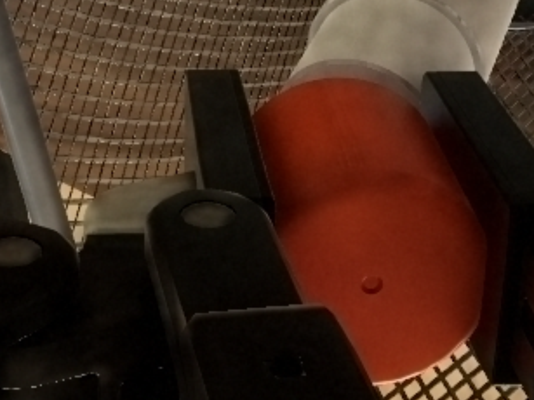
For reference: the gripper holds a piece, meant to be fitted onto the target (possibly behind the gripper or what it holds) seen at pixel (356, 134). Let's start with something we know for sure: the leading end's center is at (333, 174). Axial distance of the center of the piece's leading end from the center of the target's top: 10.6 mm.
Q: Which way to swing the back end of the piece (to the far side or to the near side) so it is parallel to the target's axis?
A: far side
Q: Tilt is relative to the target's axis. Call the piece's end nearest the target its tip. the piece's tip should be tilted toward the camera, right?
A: yes
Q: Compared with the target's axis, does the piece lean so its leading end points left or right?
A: left
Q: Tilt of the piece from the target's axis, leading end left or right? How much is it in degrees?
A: 20.2° left
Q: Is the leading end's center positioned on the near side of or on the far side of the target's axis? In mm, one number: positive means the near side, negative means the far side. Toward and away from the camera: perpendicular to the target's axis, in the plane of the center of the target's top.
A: 0.6
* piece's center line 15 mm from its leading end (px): (354, 234)
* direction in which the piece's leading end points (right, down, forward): [0.00, -0.32, 0.95]
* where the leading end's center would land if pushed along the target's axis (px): (356, 130)
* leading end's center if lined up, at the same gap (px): (333, 178)
